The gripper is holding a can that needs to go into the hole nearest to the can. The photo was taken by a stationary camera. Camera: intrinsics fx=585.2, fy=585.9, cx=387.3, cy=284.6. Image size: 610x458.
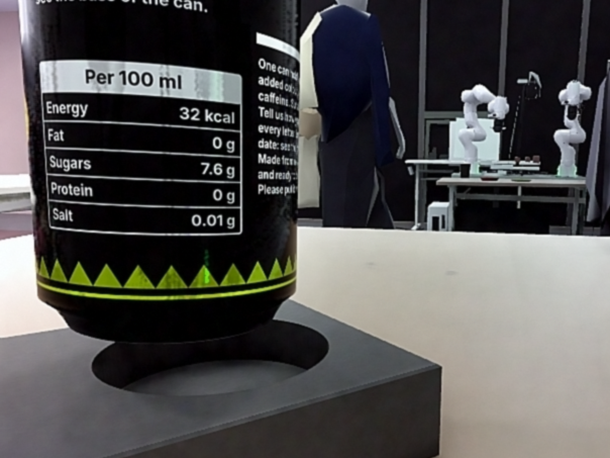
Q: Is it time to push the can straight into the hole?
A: No. Swing the can's top 2.8 degrees left, pivoting on its leading end. Shift the can 9 mm right and 5 mm to the far side. Then push it straight in.
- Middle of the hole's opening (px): (216, 349)
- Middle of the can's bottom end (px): (176, 318)
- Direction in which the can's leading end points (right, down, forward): [-0.04, 0.98, 0.18]
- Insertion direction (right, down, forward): [-0.01, 0.97, 0.23]
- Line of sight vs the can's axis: 76.2 degrees
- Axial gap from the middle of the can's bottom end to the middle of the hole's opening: 11 mm
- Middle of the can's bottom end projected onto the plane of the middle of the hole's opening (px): (179, 360)
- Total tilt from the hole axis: 3.4 degrees
